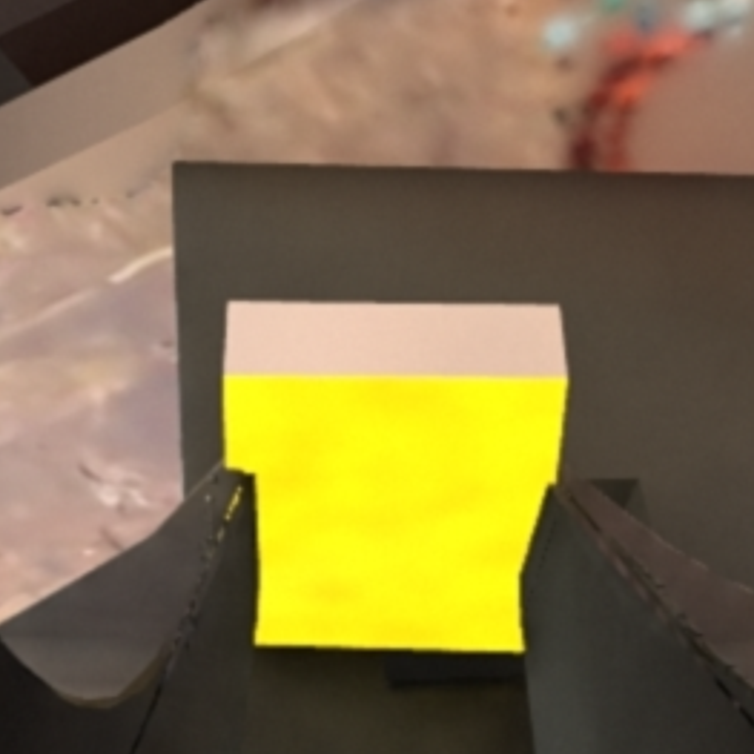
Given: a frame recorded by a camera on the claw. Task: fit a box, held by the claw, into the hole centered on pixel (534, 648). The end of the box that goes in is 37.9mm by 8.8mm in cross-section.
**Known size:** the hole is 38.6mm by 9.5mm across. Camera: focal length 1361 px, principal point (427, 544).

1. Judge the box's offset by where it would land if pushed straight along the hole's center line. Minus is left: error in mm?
-19.1 mm

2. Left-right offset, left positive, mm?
19.1 mm

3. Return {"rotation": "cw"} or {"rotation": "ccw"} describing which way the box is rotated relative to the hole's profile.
{"rotation": "cw"}

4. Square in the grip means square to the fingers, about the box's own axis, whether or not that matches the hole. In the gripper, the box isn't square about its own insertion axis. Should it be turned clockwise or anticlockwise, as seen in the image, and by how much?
clockwise, 2°
